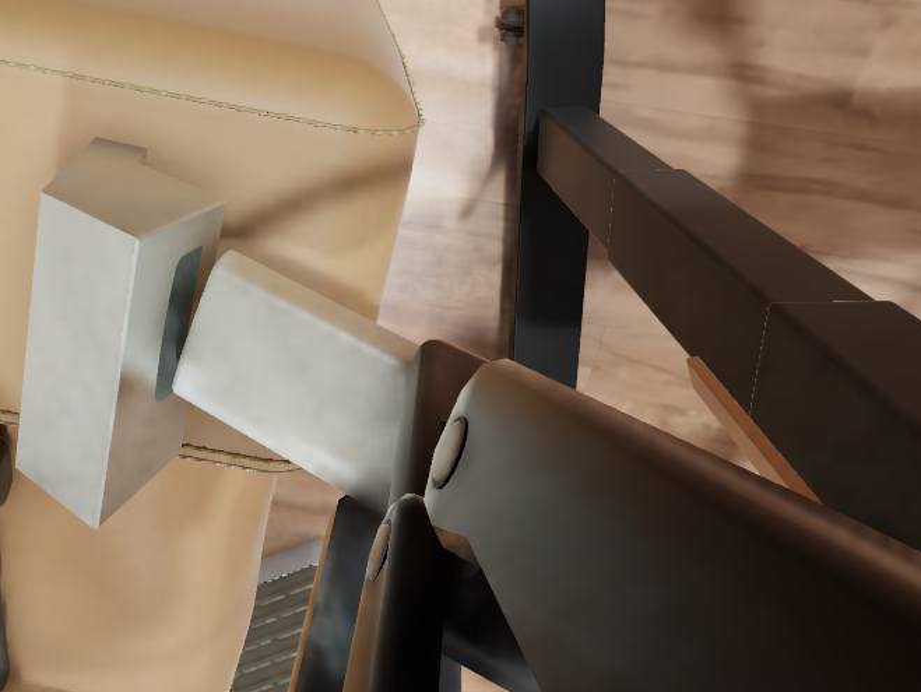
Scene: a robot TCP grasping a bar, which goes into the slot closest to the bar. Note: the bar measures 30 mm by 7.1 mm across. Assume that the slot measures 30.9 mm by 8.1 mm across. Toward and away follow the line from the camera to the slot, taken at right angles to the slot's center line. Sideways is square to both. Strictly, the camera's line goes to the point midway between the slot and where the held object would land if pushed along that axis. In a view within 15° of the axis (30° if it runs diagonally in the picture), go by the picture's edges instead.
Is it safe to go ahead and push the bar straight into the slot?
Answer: Not yet. Swing the bar's tail end 15 degrees towards the camera, pivoting on its leading end. Roll it 2 degrees clockwise, as seen from its tail end. Move the bar 2.3 mm down in the image. Then push it straight in.
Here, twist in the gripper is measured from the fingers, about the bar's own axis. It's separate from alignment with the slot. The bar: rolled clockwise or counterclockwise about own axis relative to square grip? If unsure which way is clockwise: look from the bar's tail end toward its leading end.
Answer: counterclockwise
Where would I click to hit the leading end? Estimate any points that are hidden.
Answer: (195, 323)
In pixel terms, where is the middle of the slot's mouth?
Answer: (176, 328)
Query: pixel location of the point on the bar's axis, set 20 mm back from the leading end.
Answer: (296, 378)
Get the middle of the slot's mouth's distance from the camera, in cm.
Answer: 12.7 cm
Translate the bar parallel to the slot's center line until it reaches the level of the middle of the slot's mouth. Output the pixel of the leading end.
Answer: (182, 316)
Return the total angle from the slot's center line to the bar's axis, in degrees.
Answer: 15
